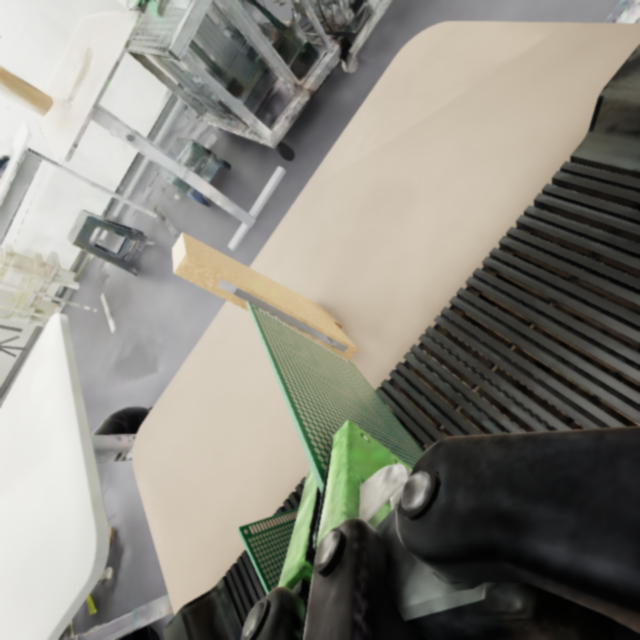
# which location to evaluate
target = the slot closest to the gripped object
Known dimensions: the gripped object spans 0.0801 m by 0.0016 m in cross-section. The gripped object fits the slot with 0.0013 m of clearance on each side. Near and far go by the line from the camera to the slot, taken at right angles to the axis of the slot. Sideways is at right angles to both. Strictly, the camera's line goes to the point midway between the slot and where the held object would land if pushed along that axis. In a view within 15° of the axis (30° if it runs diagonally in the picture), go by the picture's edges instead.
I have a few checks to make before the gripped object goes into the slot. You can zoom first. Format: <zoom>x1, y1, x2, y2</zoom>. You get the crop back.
<zoom>180, 170, 470, 460</zoom>
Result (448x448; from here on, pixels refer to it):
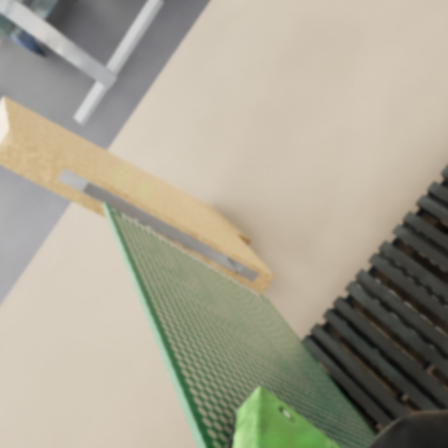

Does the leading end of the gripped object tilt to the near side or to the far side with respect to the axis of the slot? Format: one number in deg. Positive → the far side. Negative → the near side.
+4

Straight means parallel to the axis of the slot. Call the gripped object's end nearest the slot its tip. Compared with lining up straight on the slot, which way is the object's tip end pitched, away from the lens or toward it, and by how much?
Away from the lens, 4°

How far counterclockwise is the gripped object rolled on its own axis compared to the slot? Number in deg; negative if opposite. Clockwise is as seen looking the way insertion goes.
-2

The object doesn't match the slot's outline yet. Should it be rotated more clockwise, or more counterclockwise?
It should be rotated more counterclockwise.

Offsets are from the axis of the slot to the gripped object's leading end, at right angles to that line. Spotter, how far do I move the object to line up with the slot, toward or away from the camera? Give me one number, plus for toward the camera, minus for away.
-2 mm

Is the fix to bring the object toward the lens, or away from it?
Away from the lens, 2 mm.

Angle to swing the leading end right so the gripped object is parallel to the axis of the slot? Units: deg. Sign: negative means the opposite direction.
-1

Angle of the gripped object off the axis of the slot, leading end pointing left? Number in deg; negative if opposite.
-1
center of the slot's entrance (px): (172, 233)
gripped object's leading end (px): (193, 256)
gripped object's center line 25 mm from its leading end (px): (216, 291)
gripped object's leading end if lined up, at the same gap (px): (191, 261)
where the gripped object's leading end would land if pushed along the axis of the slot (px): (173, 228)
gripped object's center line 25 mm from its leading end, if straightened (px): (219, 294)
